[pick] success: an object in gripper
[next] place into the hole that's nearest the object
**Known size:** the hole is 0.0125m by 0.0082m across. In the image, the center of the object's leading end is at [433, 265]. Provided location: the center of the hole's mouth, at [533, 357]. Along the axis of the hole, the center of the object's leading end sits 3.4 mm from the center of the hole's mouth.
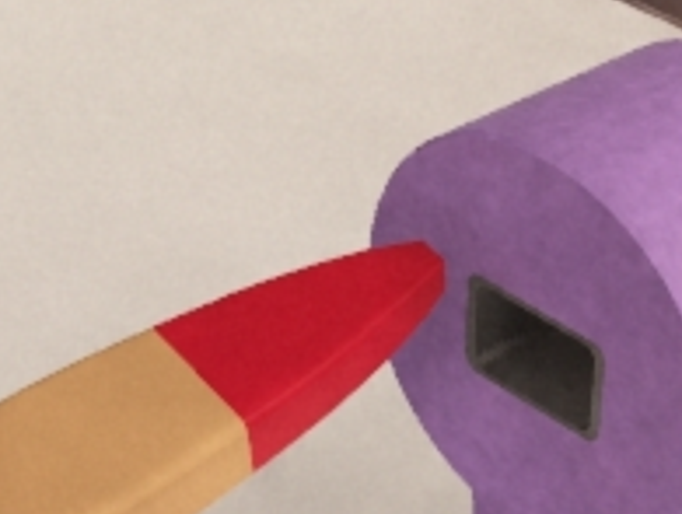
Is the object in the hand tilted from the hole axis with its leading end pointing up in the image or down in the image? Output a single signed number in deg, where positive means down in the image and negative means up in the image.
-3
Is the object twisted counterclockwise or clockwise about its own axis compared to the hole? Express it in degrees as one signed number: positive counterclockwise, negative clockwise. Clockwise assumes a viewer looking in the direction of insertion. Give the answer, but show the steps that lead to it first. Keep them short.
Across its leading end, its midline runs from [416, 249] to [450, 281]
Matched to the hole, that would run from [417, 253] to [450, 278]
So it's rolled about 11° clockwise
Answer: -11
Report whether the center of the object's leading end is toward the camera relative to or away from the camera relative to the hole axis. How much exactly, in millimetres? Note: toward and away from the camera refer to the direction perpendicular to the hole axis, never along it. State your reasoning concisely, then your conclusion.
Leading end at [433, 265], hole at [533, 357]
Gap along the axis ≈ 3.4 mm
Pushed straight in, it lands at [466, 248]
Its miss has a component of 3.4 px away from the camera
Scale that way ≈ 7.73 px/mm
Offset = 3.4 / 7.73 = 0.4 mm
Answer: away, 0.4 mm
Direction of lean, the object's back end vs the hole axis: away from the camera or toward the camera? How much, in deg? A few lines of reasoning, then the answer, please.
Leading end at [433, 265]
20 mm back along its center line: [200, 401]
If it were straight, that would be at [213, 375]
The difference has a component of 31.1 px away from the camera
At about 7.27 px/mm, that's 31.1 / 7.27 = 4.3 mm
Its back end leans asin(4.3 / 20) = 12° that way, so its leading end points toward the camera
Answer: away, 12°
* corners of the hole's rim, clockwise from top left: [477, 280], [595, 350], [589, 434], [473, 364]
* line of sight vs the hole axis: 54°
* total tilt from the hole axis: 13°
